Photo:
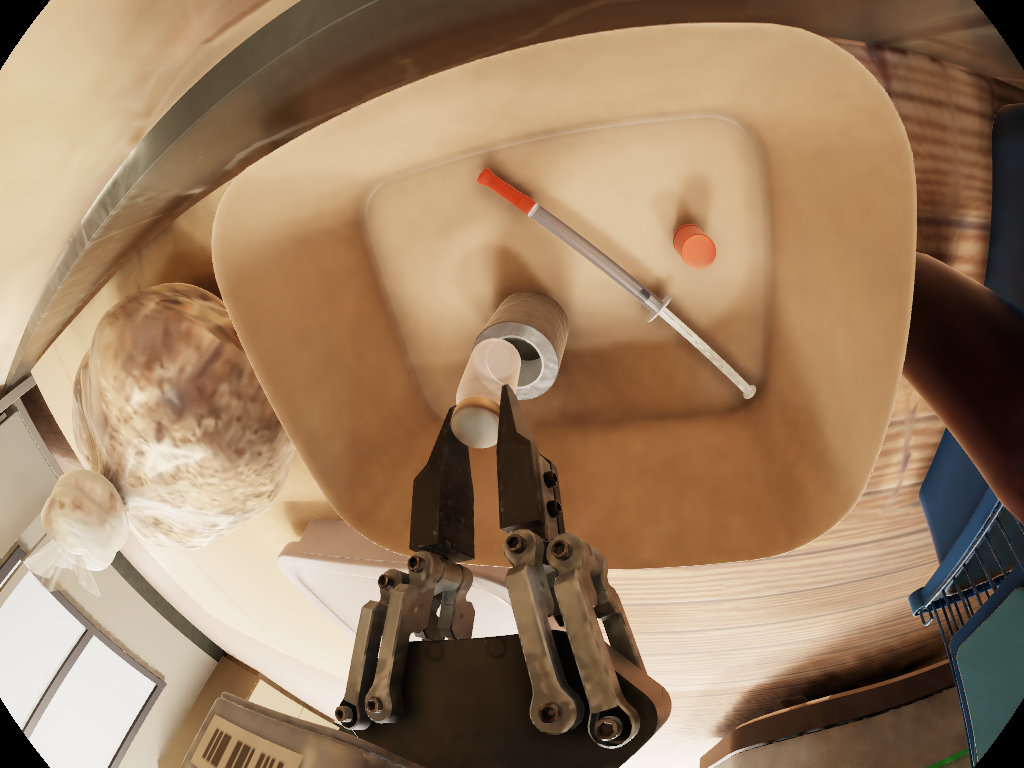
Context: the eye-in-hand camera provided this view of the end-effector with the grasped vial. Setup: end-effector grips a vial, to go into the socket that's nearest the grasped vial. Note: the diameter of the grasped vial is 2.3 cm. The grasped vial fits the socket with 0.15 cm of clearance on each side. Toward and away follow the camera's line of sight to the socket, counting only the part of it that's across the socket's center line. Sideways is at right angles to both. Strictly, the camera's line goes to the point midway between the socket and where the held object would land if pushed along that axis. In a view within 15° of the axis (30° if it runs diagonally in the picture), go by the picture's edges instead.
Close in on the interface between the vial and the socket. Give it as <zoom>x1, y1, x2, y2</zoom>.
<zoom>400, 310, 590, 500</zoom>
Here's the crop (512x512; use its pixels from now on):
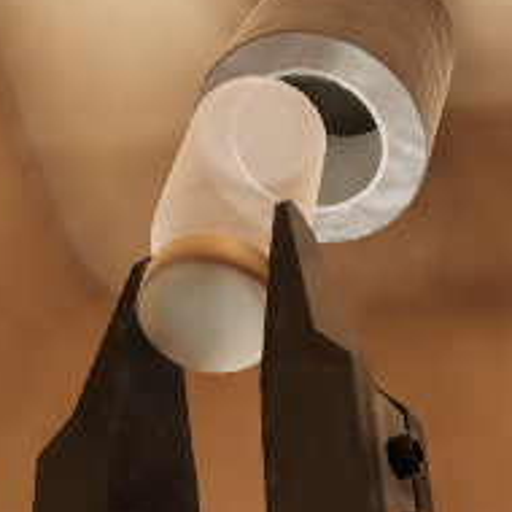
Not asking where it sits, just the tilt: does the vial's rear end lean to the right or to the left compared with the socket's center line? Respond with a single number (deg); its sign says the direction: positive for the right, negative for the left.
6
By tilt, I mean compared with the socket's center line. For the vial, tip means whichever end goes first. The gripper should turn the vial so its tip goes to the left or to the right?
So the tip goes to the right.
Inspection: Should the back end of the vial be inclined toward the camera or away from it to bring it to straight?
The back end should be inclined 3° away from the camera.
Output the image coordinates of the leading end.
[259, 133]
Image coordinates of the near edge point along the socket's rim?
[338, 83]
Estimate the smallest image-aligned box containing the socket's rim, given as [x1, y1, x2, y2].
[235, 74, 382, 206]
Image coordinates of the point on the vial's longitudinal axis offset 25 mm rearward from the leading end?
[237, 211]
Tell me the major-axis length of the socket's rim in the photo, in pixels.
150
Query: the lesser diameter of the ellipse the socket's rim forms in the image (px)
128
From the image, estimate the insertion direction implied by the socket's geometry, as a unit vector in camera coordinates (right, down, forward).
[0.23, -0.52, 0.83]
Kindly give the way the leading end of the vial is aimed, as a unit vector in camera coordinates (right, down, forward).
[0.10, -0.53, 0.84]
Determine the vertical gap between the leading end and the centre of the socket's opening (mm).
2.8
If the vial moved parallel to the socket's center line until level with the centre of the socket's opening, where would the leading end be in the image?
[263, 125]
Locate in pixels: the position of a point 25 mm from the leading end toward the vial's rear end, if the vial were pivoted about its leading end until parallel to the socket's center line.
[217, 209]
